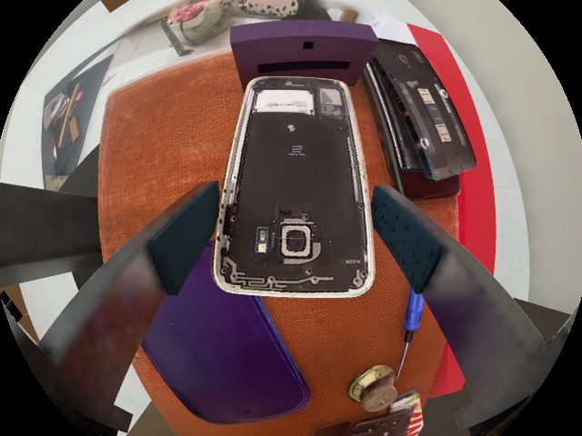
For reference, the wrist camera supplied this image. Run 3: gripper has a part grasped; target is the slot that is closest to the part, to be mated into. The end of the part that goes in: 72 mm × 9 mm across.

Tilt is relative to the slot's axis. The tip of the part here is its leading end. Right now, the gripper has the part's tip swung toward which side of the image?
Right
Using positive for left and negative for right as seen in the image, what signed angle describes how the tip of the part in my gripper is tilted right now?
-6.3°
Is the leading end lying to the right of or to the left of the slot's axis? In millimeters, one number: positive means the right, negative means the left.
-7.6
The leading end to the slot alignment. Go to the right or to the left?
Right
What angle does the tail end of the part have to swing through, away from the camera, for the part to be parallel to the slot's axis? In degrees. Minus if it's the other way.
19.6
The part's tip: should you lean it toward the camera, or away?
toward
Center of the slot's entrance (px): (305, 65)
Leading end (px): (298, 80)
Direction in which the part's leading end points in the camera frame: [0.03, -0.95, 0.32]
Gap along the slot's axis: 16.0 mm
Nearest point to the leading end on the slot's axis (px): (309, 80)
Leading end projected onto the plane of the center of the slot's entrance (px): (295, 66)
